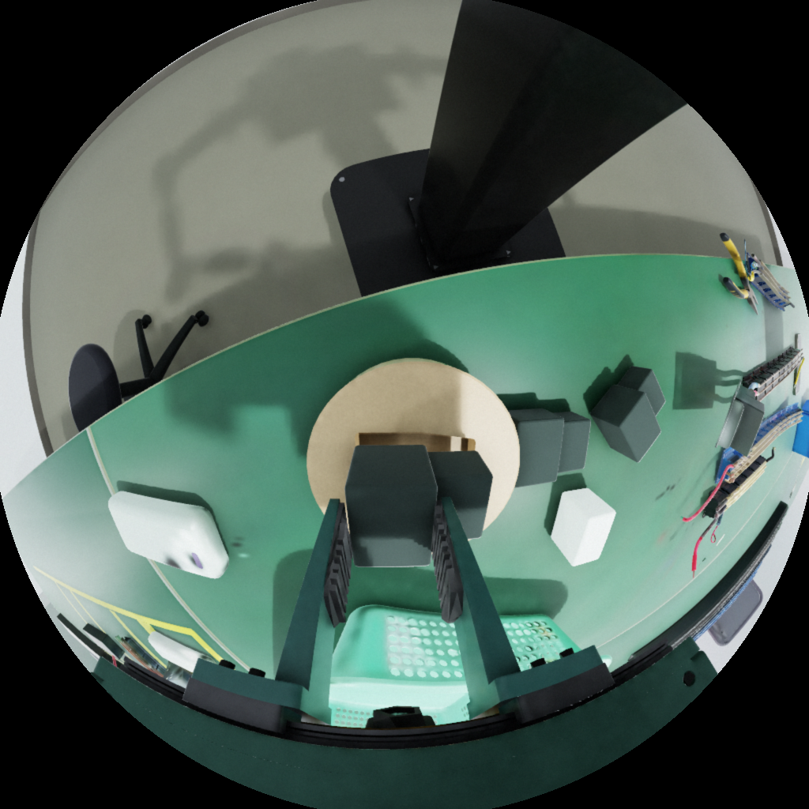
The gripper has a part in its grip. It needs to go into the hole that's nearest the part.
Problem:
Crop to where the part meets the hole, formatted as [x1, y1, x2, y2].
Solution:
[270, 350, 510, 590]
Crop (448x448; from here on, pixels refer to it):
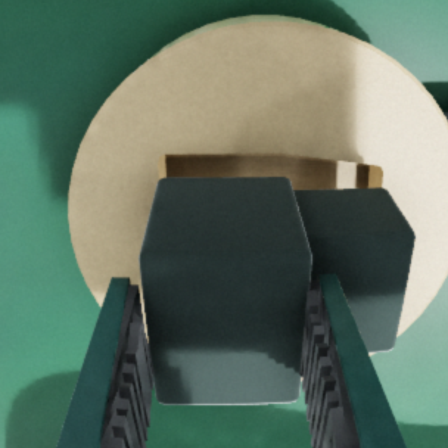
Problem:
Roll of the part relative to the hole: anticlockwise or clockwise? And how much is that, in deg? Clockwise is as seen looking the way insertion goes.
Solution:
Clockwise, 1°
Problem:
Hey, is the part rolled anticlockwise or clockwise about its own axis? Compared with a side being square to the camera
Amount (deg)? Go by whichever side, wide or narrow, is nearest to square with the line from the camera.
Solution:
Clockwise, 10°
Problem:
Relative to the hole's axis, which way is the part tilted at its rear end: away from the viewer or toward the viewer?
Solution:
Away
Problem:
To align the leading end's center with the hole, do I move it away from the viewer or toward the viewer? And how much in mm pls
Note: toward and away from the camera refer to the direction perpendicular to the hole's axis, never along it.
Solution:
Away, 0.2 mm
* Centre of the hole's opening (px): [271, 232]
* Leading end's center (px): [273, 248]
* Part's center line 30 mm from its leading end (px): [284, 316]
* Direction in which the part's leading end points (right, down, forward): [-0.05, -0.28, 0.96]
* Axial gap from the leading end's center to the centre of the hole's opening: 11.0 mm
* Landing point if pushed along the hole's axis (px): [270, 232]
